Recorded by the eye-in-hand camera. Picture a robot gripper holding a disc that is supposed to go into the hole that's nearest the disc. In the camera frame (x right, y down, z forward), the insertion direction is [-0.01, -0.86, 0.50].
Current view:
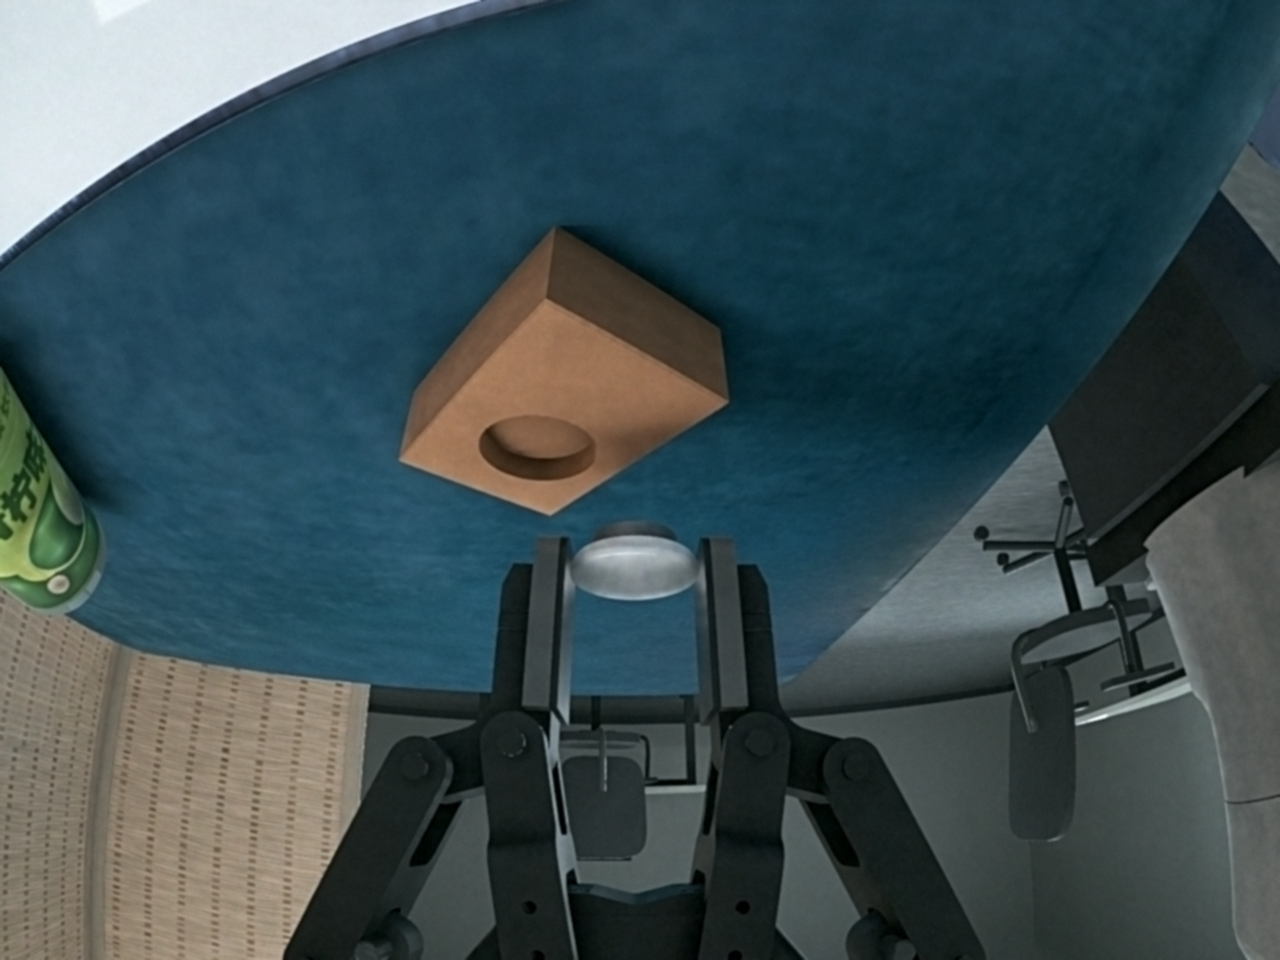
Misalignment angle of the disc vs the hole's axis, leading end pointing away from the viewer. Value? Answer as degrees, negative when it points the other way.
0.5
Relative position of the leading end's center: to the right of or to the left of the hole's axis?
Right
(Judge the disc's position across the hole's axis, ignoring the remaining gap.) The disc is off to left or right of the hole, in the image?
Right
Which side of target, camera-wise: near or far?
Near.
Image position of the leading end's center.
(634, 540)
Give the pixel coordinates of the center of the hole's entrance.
(537, 450)
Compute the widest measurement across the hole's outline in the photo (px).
119
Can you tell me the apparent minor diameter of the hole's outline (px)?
65
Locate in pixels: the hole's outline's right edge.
(597, 452)
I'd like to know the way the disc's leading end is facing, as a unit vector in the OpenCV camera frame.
[-0.01, -0.86, 0.51]
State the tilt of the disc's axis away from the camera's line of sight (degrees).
64.7
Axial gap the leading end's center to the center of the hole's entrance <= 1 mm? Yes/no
No
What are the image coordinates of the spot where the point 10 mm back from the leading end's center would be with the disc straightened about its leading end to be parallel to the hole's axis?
(634, 582)
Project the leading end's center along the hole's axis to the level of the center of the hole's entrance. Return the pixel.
(633, 446)
